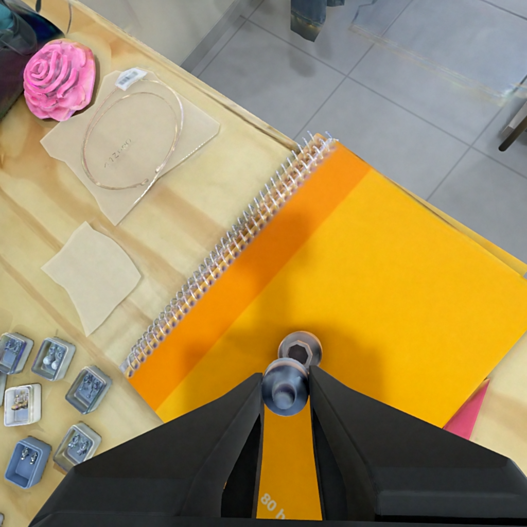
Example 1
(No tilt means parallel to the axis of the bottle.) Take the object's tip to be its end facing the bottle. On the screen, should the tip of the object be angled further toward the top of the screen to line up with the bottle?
No
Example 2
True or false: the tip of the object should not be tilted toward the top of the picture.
True
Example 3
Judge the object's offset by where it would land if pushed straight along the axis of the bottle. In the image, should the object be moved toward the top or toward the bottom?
Top
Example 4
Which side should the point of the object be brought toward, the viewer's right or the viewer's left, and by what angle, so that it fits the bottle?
The viewer's right, 5°
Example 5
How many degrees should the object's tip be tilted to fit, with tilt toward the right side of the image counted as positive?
5°
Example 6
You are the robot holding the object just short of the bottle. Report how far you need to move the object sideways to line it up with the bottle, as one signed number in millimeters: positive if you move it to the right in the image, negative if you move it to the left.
+1.3 mm
